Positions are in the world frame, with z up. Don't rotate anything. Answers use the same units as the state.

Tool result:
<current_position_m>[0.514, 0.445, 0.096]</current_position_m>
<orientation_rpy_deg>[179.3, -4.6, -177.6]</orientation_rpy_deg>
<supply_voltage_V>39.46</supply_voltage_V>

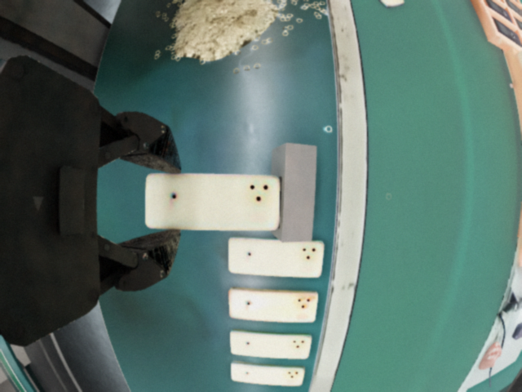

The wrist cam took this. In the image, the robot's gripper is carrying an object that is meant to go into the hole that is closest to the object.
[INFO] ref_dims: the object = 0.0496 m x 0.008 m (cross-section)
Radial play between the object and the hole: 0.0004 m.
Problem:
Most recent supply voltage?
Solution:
39.46 V
